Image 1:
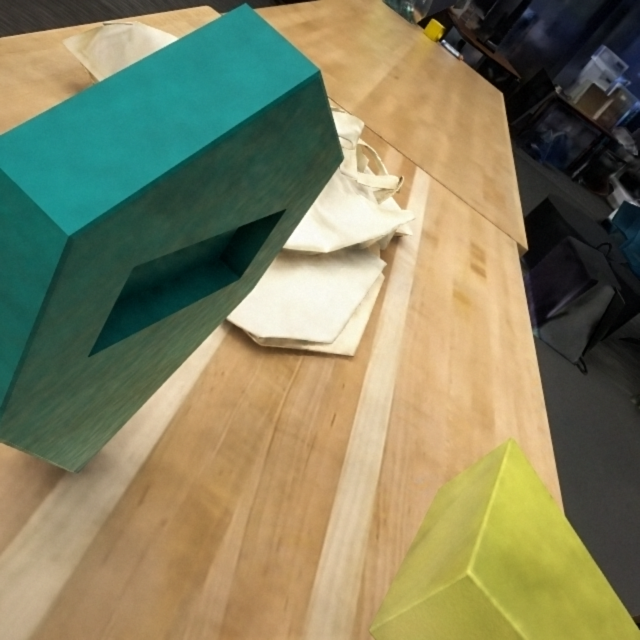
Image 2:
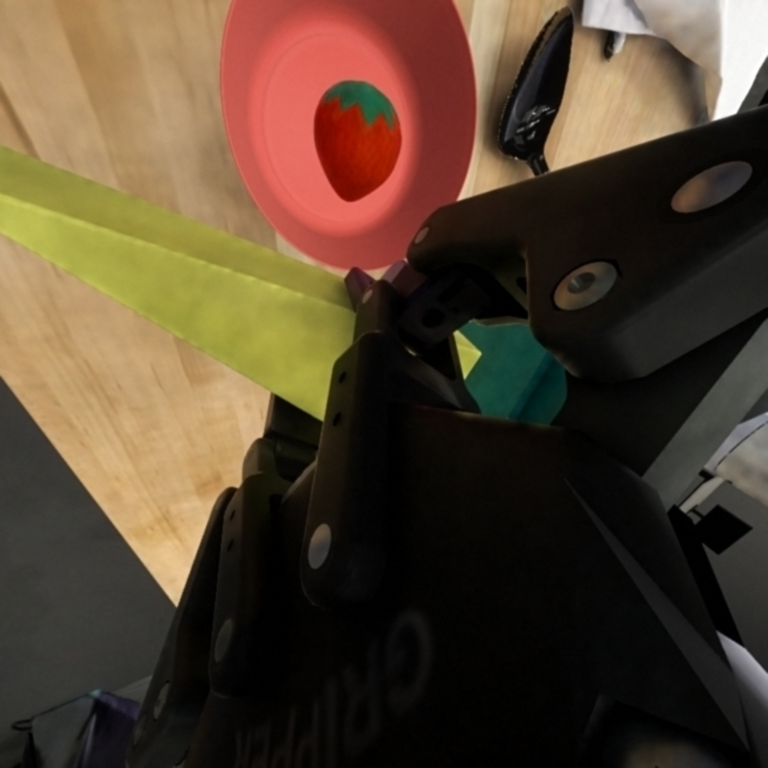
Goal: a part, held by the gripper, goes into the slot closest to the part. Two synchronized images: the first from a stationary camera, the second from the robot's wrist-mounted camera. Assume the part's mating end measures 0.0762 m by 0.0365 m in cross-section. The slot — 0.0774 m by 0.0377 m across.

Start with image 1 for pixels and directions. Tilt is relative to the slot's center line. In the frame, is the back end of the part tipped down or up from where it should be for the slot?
down
